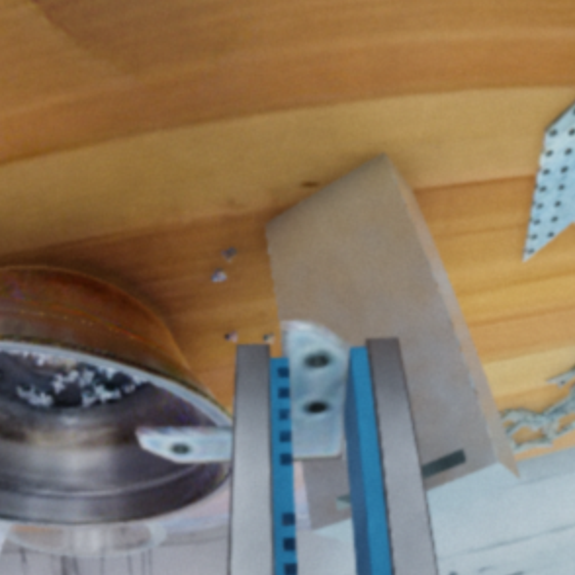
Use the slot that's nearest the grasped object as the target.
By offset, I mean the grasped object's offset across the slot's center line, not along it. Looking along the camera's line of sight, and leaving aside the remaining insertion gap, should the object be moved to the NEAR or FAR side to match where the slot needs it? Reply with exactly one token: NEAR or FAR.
FAR
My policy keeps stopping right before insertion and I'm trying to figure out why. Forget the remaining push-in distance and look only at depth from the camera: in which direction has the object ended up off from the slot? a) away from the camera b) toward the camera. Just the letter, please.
b
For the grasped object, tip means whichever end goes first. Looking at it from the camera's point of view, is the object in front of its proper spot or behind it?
front
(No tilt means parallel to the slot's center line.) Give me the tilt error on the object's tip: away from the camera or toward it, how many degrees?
Toward the camera, 13°
